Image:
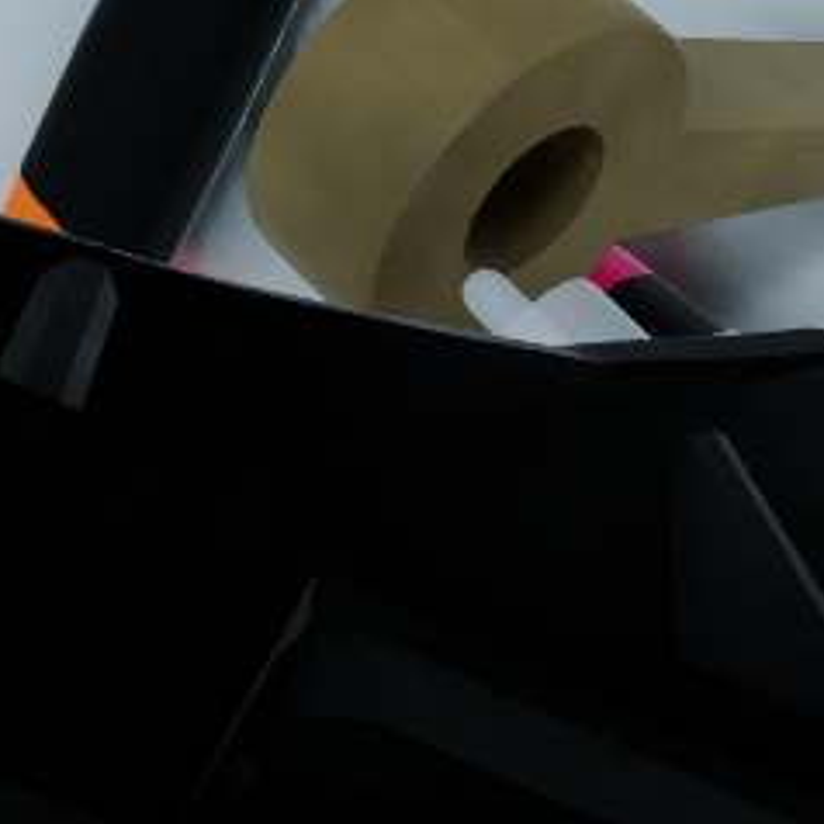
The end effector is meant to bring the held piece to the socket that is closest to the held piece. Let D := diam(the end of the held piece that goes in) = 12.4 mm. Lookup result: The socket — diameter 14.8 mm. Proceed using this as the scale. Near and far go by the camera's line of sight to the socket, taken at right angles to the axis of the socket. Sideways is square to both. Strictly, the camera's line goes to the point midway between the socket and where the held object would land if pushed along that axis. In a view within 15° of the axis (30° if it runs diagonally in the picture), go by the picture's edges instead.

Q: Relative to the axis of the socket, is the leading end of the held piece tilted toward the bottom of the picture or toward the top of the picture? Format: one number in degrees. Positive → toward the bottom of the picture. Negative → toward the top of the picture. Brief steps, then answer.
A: Leading end at [470, 277]
10 mm back along its center line: [555, 360]
If it were straight, that would be at [554, 357]
The difference has a component of 2.0 px toward the bottom of the picture
At about 13.05 px/mm, that's 2.0 / 13.05 = 0.2 mm
Its rear end leans asin(0.2 / 10) = 1° that way, so its leading end points toward the top of the picture
Answer: -1
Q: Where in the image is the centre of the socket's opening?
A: [535, 201]
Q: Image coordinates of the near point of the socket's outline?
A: [505, 170]
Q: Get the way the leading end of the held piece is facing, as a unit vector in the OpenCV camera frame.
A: [-0.68, -0.58, 0.45]
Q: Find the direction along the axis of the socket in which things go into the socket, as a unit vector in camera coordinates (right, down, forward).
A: [-0.67, -0.55, 0.50]
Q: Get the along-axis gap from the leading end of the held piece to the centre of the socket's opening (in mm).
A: 0.4
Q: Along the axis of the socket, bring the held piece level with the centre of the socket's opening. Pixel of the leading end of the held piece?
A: [467, 274]
